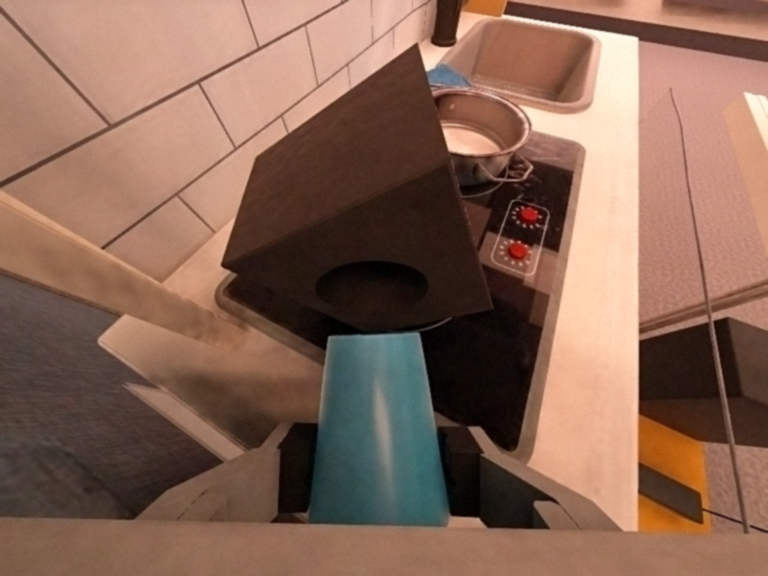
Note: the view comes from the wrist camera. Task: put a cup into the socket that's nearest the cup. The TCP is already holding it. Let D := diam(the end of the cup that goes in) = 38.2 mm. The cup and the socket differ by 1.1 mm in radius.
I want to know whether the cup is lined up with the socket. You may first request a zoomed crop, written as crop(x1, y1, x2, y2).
crop(120, 136, 560, 576)
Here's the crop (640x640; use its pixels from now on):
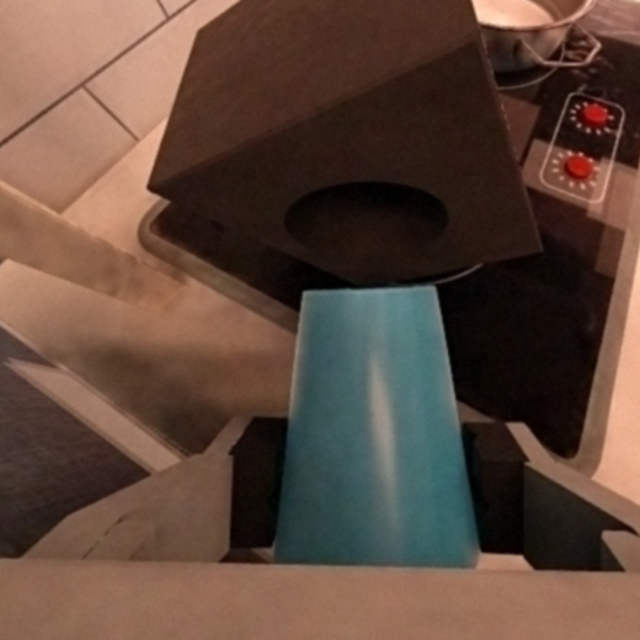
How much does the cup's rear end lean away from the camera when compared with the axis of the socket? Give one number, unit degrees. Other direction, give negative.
17
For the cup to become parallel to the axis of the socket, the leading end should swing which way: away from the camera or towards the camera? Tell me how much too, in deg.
17 degrees away
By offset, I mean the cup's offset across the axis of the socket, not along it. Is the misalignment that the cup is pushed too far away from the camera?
Yes
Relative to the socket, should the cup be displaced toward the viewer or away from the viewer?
Toward the viewer
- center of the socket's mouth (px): (367, 227)
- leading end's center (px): (369, 288)
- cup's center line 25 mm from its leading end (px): (373, 399)
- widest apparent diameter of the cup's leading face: 134 px
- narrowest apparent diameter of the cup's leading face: 2 px
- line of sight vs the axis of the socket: 64 degrees
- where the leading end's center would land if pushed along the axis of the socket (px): (368, 235)
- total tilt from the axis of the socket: 17 degrees
